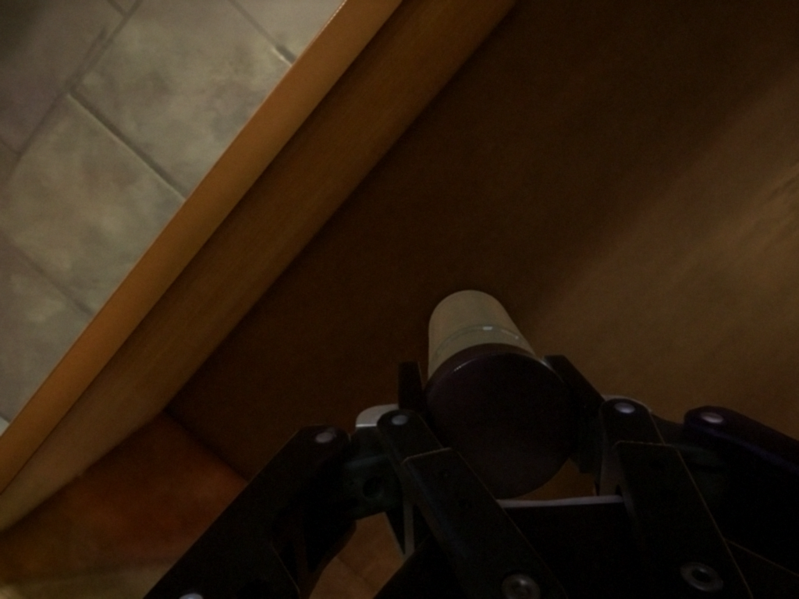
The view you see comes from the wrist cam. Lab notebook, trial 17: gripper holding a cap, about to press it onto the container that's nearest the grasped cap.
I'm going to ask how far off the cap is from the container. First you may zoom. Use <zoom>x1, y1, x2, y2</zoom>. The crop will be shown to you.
<zoom>360, 270, 650, 560</zoom>
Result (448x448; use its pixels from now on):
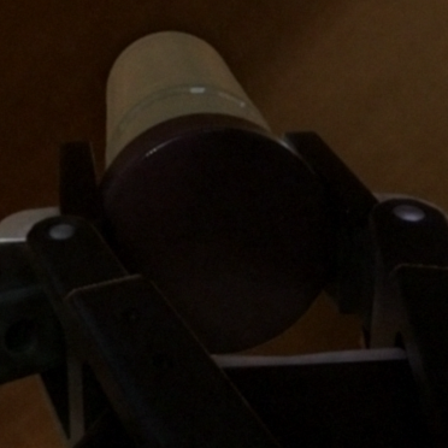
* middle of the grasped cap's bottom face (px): (203, 220)
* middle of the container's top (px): (197, 186)
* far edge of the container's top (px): (218, 263)
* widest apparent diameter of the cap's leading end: 224 px
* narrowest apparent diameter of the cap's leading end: 210 px
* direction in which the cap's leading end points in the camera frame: [-0.02, -0.15, 0.99]
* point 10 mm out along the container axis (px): (202, 203)
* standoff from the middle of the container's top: 2.23 cm
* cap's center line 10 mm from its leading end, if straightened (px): (209, 243)
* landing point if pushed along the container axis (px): (192, 179)
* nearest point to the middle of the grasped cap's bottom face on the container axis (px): (209, 228)
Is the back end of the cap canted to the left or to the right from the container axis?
right
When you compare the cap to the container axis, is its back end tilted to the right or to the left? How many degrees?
5° right
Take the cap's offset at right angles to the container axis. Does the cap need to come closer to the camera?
No.
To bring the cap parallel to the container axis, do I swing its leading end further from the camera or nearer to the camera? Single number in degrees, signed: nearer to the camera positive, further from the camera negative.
1
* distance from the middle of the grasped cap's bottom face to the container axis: 0.20 cm
